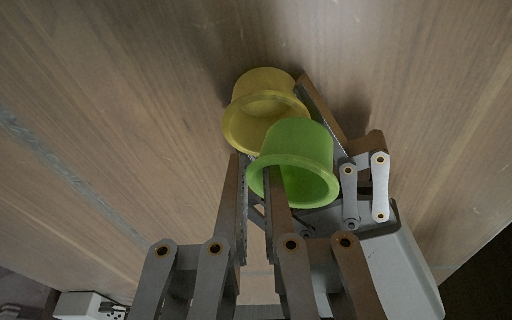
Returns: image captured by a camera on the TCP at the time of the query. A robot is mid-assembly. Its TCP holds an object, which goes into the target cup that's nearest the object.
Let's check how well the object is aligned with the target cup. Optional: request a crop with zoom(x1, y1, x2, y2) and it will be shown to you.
zoom(190, 0, 460, 270)
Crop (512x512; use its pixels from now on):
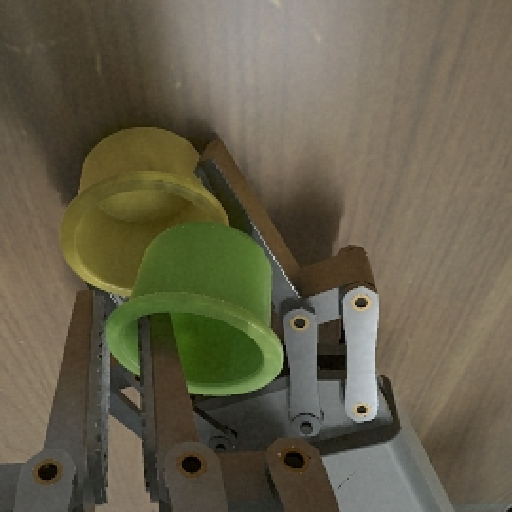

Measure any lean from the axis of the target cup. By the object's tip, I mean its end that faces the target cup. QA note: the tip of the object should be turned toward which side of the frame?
Left

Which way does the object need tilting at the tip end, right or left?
Left

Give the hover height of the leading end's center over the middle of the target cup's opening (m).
0.0069 m

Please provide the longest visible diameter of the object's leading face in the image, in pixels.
116 px

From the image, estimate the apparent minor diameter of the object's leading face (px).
73 px

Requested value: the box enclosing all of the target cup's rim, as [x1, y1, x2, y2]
[74, 191, 214, 289]

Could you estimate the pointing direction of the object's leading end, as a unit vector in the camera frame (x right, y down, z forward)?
[0.23, -0.81, 0.54]

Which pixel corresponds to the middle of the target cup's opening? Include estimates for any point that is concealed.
[144, 245]

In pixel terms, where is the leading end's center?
[208, 260]

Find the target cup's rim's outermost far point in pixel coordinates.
[149, 289]

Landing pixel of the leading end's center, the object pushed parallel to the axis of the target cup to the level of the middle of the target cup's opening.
[206, 244]
